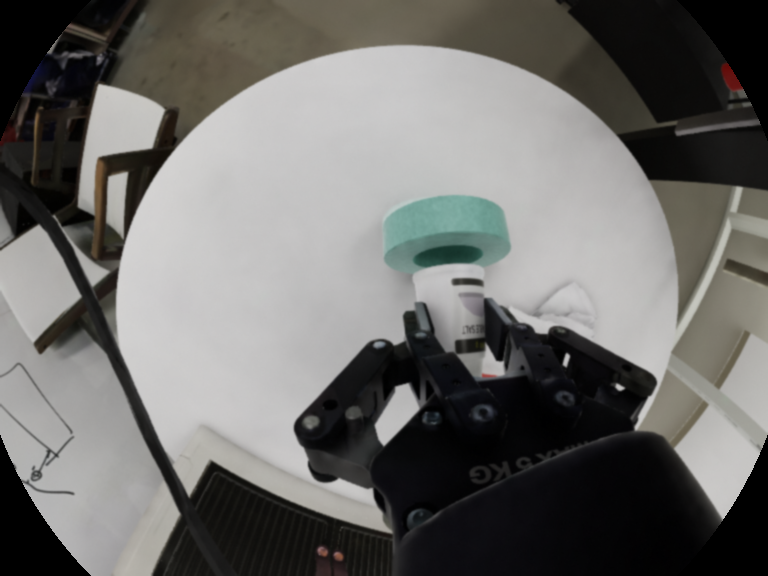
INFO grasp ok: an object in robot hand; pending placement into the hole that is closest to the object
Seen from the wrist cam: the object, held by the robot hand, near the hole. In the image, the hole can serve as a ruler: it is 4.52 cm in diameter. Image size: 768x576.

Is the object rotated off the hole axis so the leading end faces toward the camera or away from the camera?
toward
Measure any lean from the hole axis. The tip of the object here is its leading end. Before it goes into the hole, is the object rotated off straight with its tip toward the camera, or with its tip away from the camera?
It's rotated with its tip toward the camera.
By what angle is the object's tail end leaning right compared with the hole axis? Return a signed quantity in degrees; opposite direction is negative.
-1
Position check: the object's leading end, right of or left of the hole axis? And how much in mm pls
left, 0.8 mm
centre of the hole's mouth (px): [448, 258]
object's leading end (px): [448, 272]
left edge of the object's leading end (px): [412, 275]
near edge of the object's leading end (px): [447, 263]
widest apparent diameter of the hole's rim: 71 px
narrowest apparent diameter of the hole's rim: 22 px
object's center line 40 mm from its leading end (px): [452, 337]
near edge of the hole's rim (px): [446, 245]
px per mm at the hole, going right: 1.6
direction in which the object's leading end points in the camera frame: [-0.04, -0.98, 0.18]
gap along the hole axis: 9.9 mm
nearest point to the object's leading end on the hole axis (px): [449, 273]
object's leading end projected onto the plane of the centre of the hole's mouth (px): [446, 256]
